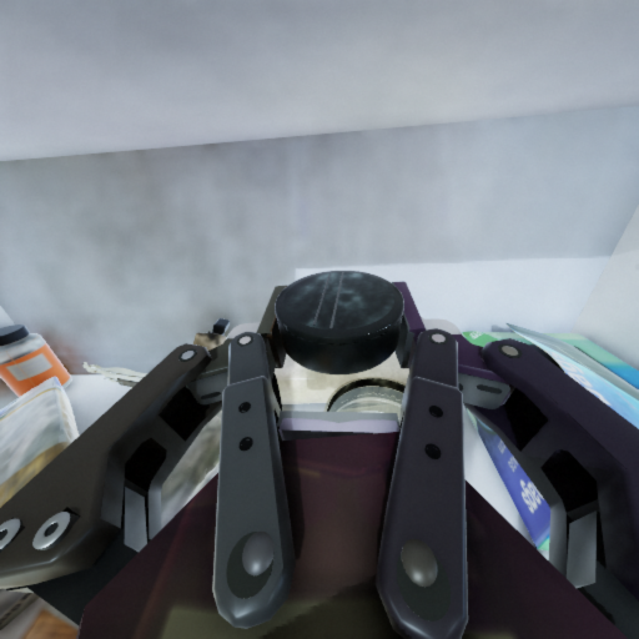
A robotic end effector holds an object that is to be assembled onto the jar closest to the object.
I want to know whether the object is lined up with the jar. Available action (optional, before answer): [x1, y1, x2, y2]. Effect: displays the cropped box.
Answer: [230, 170, 570, 510]
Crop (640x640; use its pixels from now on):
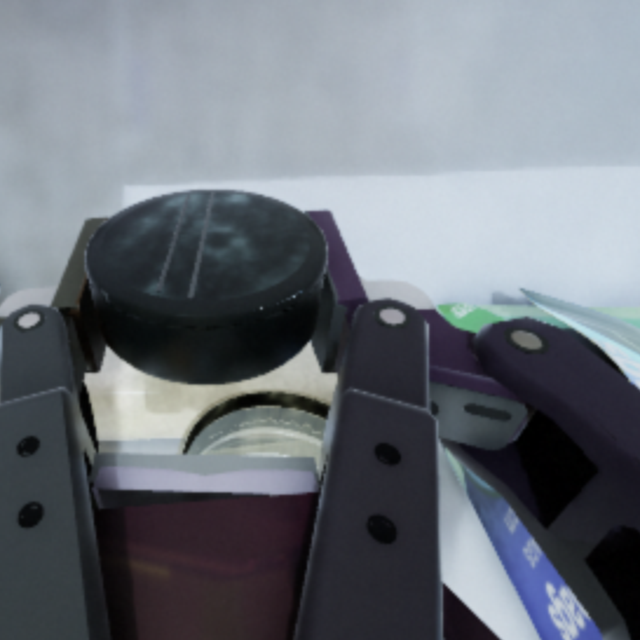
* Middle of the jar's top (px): (284, 463)
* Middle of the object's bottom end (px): (205, 303)
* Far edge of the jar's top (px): (278, 387)
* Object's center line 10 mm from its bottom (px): (204, 270)
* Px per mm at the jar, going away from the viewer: 3.8
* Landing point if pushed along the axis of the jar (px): (207, 378)
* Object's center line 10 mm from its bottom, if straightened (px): (204, 268)
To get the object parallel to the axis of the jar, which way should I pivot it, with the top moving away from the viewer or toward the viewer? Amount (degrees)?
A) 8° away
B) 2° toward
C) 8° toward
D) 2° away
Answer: A
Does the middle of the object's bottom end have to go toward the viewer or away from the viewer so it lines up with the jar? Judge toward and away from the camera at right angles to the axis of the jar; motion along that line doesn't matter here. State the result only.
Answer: Toward
